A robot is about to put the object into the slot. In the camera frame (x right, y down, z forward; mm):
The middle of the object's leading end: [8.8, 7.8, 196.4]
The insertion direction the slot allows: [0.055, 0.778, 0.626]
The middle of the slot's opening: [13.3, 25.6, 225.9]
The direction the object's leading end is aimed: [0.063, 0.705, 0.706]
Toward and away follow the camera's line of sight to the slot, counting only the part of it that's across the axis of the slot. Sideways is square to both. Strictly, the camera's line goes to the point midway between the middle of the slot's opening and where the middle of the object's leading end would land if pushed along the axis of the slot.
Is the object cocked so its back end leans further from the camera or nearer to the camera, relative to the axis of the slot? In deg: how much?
Nearer, 6°
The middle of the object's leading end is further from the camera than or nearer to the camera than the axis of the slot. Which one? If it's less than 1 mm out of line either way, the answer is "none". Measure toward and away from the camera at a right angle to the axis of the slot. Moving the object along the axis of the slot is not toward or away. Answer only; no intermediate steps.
Nearer
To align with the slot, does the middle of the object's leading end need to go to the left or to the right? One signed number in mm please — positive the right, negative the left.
2.5
